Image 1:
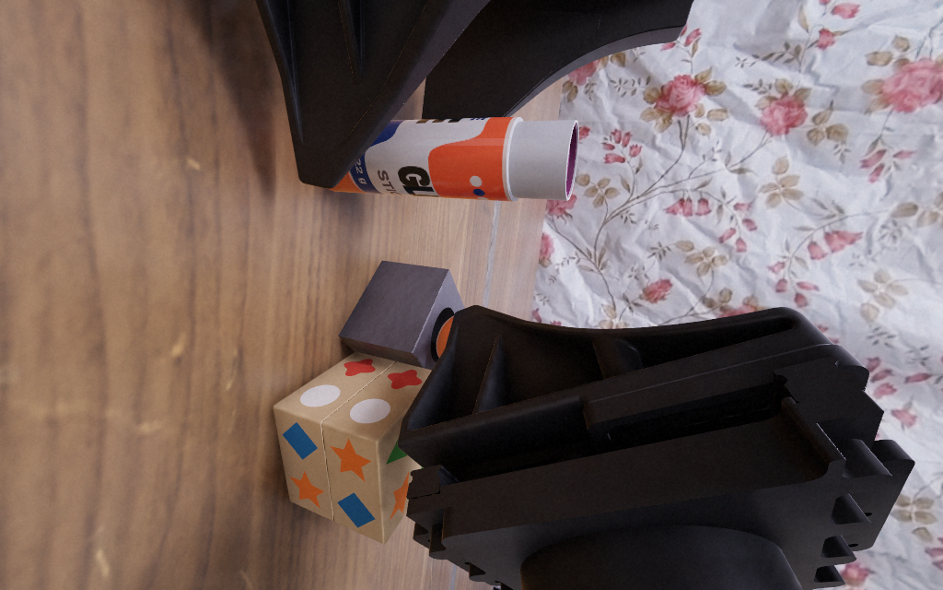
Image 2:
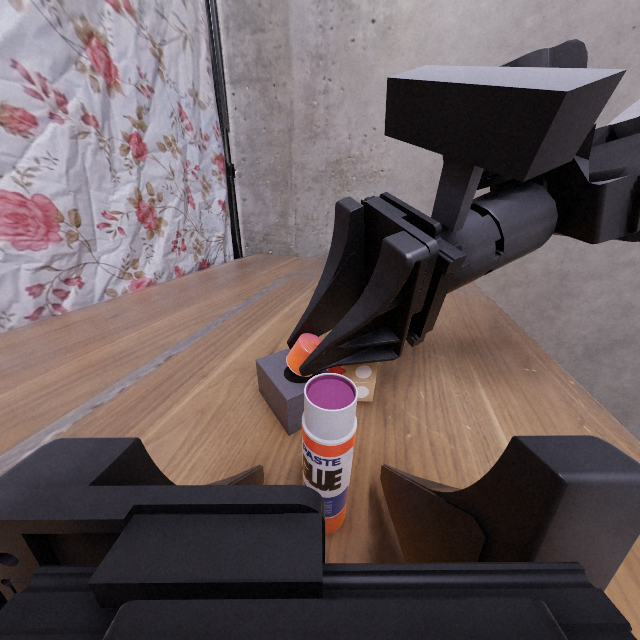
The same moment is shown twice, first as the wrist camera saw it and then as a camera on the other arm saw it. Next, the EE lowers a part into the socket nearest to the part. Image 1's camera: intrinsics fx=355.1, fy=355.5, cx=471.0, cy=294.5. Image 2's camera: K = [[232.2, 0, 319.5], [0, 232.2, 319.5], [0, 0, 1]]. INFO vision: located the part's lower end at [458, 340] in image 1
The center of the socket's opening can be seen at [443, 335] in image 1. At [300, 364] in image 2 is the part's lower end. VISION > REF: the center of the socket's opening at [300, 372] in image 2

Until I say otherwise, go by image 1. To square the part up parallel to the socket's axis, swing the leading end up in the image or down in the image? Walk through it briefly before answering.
Leading end at [458, 340]
10 mm back along its center line: [471, 345]
If it were straight, that would be at [477, 343]
The difference has a component of 2.8 px down in the image
At about 2.08 px/mm, that's 2.8 / 2.08 = 1.3 mm
Its tail end leans asin(1.3 / 10) = 7° that way, so its leading end points up in the image
So: Down

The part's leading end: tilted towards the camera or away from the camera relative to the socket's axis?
Away
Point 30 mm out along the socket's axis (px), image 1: [500, 346]
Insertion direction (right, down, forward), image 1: [-0.93, -0.14, 0.34]
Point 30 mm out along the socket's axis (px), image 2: [299, 343]
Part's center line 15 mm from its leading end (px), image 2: [308, 352]
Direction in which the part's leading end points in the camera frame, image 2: [-0.49, 0.73, 0.48]
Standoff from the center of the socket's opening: 8.3 mm
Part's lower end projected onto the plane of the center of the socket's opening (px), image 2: [300, 371]
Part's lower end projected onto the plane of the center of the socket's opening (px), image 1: [443, 336]

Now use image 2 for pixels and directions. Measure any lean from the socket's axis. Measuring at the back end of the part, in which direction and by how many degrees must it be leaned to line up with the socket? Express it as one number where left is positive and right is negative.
+27°

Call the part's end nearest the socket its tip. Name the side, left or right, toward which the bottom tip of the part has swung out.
left
